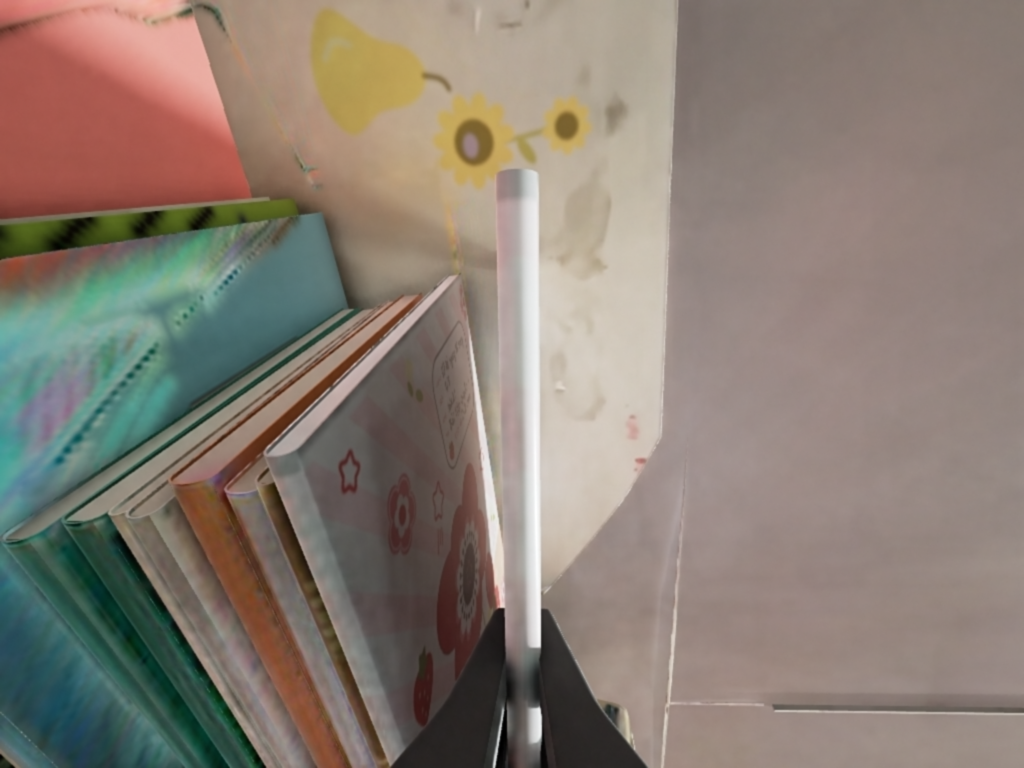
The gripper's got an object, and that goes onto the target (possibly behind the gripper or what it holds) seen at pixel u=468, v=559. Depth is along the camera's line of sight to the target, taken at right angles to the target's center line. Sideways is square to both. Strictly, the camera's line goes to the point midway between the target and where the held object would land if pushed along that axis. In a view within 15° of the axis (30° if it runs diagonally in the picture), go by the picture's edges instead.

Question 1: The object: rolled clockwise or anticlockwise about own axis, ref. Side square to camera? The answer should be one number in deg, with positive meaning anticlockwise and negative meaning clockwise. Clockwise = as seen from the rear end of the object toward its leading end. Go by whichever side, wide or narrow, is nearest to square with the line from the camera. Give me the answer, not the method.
31

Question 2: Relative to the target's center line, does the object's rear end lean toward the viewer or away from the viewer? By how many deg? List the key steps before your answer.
If it were straight, the object would be seen about 83° from end-on
It's seen about 89° from end-on
Its rear end leans 89 - 83 = 6° away from the viewer, so its leading end points toward the viewer
Final answer: 6 degrees away

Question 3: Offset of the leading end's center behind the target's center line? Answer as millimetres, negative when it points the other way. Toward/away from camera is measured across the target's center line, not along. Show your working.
Leading end at x=515, y=553, target at x=468, y=559
Gap along the axis ≈ 23.6 mm
Pushed straight on, it lands at x=451, y=554
Its miss has a component of 16.9 px toward the viewer
Scale that way ≈ 0.58 px/mm
Offset = 16.9 / 0.58 = 29.1 mm
Final answer: -29.1

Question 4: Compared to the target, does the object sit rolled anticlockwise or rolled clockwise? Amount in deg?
15 degrees clockwise

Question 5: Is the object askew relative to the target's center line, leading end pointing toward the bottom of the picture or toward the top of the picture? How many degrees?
1 degree up
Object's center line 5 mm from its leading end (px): x=529, y=553
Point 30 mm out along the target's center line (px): x=538, y=558
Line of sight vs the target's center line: 78 degrees
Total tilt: 5 degrees
